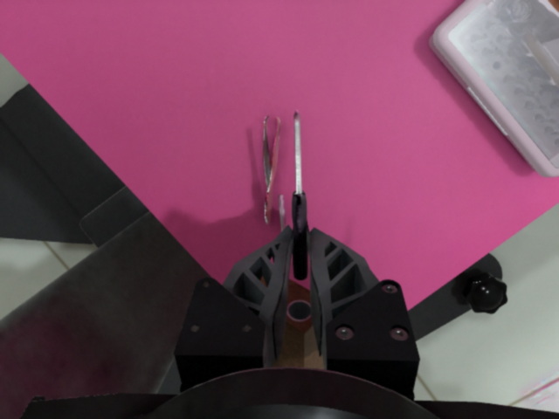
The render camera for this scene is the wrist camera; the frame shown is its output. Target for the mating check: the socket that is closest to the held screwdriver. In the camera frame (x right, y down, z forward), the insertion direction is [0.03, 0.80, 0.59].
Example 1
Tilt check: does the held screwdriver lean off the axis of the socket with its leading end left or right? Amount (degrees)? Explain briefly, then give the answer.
Leading end at (300,276)
50 mm back along its center line: (298,186)
If it were straight, that would be at (300,192)
The difference has a component of 2.0 px left
At about 2.34 px/mm, that's 2.0 / 2.34 = 0.9 mm
Its tail end leans asin(0.9 / 50) = 1° that way, so its leading end points right
So: Right, 1 degree
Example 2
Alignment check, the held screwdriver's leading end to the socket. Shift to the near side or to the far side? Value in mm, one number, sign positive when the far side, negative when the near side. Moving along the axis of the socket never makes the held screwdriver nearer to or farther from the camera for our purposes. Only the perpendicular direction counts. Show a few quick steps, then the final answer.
Leading end at (300,276), socket at (299,310)
Gap along the axis ≈ 23.2 mm
Pushed straight in, it lands at (301,308)
Its miss has a component of 2.4 px to the far side
Scale that way ≈ 1.49 px/mm
Offset = 2.4 / 1.49 = 1.6 mm
So: -1.6
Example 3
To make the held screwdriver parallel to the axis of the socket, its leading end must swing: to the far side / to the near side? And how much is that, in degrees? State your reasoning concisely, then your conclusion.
If it were straight, the held screwdriver would be seen about 45° from end-on
It's seen about 50° from end-on
Its tail end leans 50 - 45 = 5° to the far side, so its leading end points to the near side
So: Far side, 5 degrees
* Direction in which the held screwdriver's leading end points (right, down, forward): [0.05, 0.85, 0.52]
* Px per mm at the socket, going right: 1.9
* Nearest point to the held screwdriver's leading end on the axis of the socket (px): (299,278)
